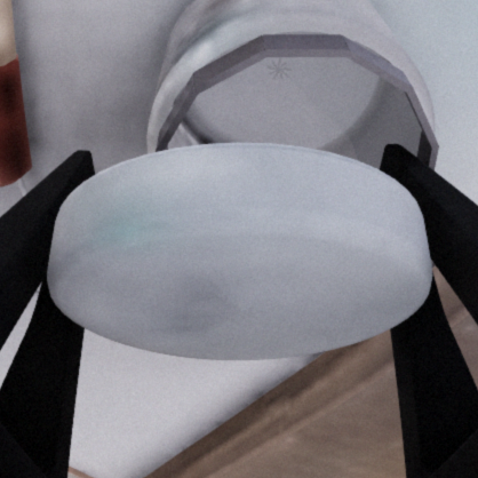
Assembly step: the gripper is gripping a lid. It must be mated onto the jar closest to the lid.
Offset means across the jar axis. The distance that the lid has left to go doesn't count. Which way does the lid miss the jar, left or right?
left

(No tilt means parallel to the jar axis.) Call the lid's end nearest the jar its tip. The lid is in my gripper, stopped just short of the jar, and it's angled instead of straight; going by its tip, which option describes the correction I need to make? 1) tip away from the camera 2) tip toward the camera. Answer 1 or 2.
1

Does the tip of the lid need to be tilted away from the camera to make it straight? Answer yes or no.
yes

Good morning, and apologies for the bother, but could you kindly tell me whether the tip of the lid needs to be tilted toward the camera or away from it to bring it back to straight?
Away

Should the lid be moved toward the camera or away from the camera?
toward the camera

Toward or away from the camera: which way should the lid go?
Toward the camera

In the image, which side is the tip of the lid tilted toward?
Right

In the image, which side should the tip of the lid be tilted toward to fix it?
Left

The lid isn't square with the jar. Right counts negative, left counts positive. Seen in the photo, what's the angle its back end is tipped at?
3°
